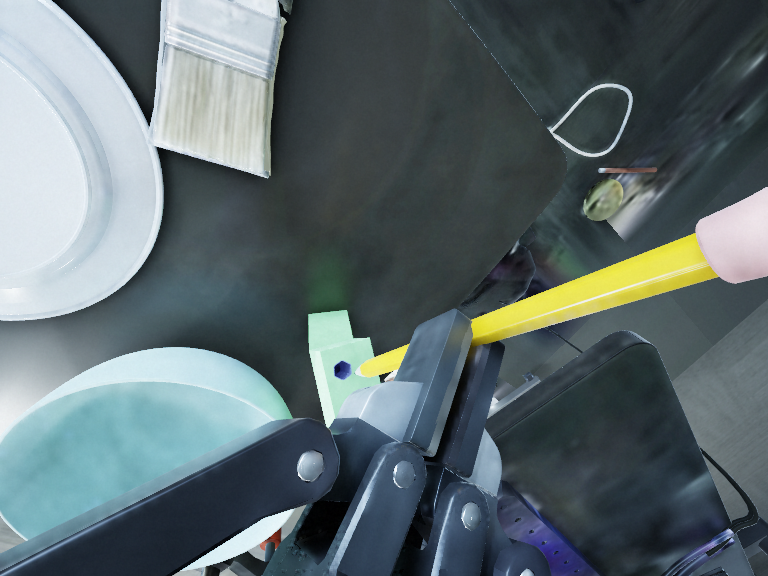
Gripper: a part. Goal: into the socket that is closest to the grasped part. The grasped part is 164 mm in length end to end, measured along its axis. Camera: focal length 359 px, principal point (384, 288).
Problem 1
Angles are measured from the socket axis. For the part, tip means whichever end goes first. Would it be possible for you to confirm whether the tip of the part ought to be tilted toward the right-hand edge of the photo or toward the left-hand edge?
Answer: It ought to be tilted toward the right-hand edge.

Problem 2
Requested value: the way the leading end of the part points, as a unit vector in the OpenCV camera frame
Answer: [-0.46, 0.33, 0.82]

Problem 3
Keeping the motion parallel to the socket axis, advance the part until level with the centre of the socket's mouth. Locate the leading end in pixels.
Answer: (342, 370)

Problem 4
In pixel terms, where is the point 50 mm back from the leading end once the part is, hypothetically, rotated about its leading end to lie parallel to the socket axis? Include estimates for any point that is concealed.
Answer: (394, 384)

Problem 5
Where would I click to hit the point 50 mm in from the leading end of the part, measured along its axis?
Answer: (409, 355)

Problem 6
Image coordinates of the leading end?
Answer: (354, 373)

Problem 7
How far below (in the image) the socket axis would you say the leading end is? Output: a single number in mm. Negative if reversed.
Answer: -0.1

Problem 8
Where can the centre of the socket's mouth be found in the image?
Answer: (342, 370)

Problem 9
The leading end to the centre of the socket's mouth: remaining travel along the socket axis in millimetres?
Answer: Hard to tell when looking along the axis: probably 11 to 32 mm. A side view would settle it.

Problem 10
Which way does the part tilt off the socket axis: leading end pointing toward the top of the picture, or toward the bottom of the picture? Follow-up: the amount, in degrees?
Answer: Down, 11°

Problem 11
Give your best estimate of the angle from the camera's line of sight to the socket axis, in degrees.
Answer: 15°
